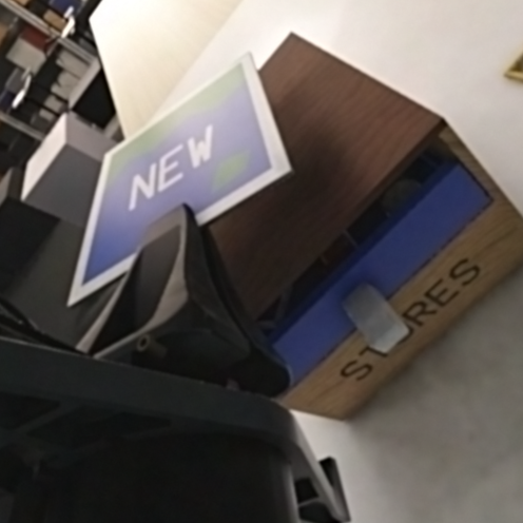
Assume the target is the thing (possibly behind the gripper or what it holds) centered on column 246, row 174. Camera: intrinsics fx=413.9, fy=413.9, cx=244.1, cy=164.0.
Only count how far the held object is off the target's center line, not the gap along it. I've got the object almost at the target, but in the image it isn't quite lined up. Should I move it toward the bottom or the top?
top
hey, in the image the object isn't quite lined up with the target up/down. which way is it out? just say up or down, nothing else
down
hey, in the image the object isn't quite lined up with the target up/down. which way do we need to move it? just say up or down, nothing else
up
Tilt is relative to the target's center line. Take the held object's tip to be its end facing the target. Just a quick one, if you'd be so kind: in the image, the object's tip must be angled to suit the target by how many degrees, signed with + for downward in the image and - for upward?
-11°
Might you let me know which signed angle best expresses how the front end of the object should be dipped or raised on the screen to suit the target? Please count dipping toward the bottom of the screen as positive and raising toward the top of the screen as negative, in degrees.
-11°
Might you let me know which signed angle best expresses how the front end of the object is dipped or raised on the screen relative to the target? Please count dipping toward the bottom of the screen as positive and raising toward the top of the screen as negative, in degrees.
+11°
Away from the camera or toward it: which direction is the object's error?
Toward the camera.
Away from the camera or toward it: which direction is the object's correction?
Away from the camera.
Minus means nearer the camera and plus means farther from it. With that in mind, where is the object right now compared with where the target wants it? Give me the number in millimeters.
-5.3 mm
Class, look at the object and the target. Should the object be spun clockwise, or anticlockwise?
anticlockwise
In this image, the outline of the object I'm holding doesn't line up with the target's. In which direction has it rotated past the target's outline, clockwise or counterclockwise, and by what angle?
Clockwise, 12°.
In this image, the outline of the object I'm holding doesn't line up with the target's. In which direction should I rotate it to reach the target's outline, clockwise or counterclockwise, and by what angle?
Counterclockwise, 12°.
